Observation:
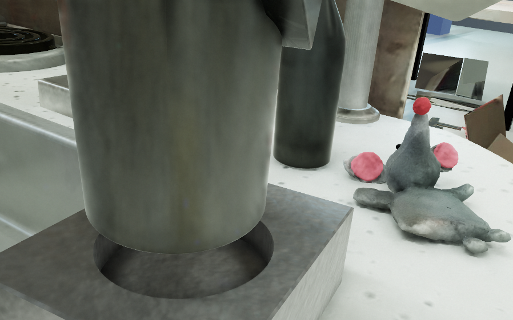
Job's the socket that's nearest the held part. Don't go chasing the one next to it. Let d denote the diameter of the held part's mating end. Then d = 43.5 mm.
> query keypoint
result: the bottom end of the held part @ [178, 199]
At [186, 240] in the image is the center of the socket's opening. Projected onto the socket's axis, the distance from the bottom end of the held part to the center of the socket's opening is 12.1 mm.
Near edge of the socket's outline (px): [188, 298]
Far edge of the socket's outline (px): [185, 199]
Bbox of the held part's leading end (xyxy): [85, 159, 265, 255]
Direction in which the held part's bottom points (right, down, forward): [-0.10, 0.86, 0.51]
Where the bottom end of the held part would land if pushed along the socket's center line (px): [179, 240]
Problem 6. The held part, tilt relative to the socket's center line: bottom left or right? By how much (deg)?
0°
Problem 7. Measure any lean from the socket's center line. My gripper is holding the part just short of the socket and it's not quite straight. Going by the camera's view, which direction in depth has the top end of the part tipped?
Toward the camera
